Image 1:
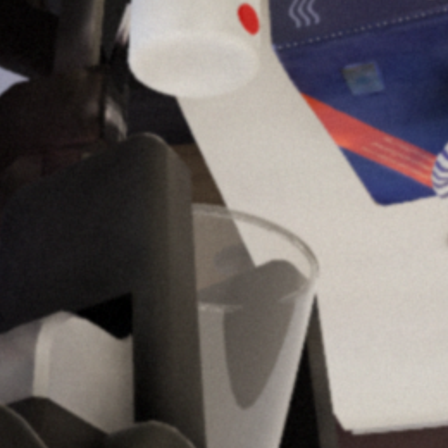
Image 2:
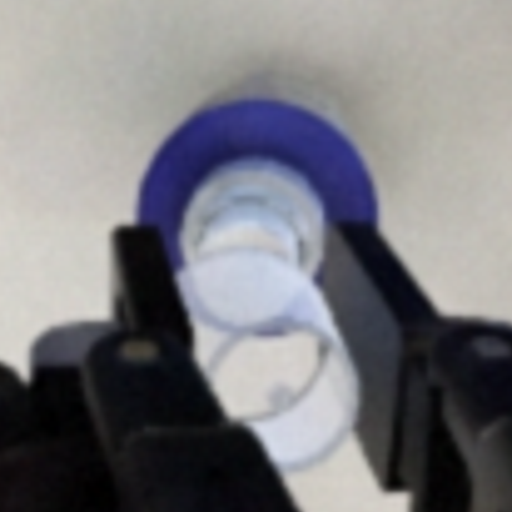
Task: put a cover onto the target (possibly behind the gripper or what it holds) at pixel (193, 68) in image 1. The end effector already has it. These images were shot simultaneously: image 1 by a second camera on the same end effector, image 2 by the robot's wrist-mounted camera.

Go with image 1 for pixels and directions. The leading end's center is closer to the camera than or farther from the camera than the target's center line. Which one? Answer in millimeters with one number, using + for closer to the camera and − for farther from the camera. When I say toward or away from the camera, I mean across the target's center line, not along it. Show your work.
Image 1: leading end at (209, 259), target at (193, 68)
Image 2: leading end at (240, 334), target at (245, 274)
Let g be the gap along the axis, d the offset away from image 1's camera, and s the offset to the right in image 1
s ≈ 2.1 mm
In image 1 it looks 22.6 mm out along the axis: 0.86 g + 0.51 d = 22.6
In image 2 it looks 0.8 mm across the axis (right is positive): -0.91 d - 0.41 s = 0.8
Solving: g = 27.4 mm, d = -1.8 mm
Answer: 1.8

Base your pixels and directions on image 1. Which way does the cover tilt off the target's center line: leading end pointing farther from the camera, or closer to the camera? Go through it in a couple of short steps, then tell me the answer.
If it were straight, the cover would be seen about 71° from end-on
It's seen about 63° from end-on
Its back end leans 71 - 63 = 8° closer to the camera, so its leading end points farther from the camera
Answer: farther

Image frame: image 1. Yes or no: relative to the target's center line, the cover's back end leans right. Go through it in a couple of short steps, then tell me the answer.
Leading end at (209, 259)
10 mm back along its center line: (197, 336)
If it were straight, that would be at (209, 341)
The difference has a component of 12.2 px left
At about 8.9 px/mm, that's 12.2 / 8.9 = 1.4 mm
Its back end leans asin(1.4 / 10) = 8° that way, so its leading end points right
Answer: no

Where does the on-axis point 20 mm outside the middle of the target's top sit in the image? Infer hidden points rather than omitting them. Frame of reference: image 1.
(192, 207)

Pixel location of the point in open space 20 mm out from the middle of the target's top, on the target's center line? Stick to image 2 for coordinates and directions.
(239, 303)

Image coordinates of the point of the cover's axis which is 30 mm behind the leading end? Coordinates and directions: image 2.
(278, 393)

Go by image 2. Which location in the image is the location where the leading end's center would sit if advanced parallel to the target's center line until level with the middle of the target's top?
(247, 291)

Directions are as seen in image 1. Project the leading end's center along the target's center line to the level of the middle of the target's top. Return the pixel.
(209, 61)

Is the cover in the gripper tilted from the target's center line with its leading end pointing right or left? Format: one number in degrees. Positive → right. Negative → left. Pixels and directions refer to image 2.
-11
